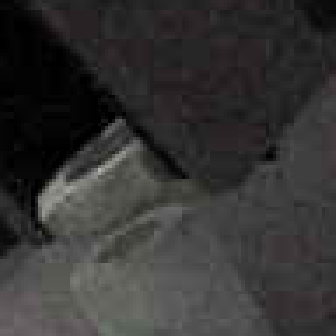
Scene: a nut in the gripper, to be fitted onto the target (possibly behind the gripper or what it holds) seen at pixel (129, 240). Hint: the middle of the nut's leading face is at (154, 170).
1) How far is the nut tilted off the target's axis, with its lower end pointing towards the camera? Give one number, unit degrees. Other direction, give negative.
3
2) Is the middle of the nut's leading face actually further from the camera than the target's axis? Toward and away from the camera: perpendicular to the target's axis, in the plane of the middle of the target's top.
Yes
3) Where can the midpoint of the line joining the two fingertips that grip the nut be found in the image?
(168, 153)
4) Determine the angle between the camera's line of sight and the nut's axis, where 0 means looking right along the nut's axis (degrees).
80
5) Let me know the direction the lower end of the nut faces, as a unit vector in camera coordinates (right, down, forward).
[0.60, 0.76, 0.26]
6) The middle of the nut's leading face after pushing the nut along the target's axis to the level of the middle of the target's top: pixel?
(175, 204)
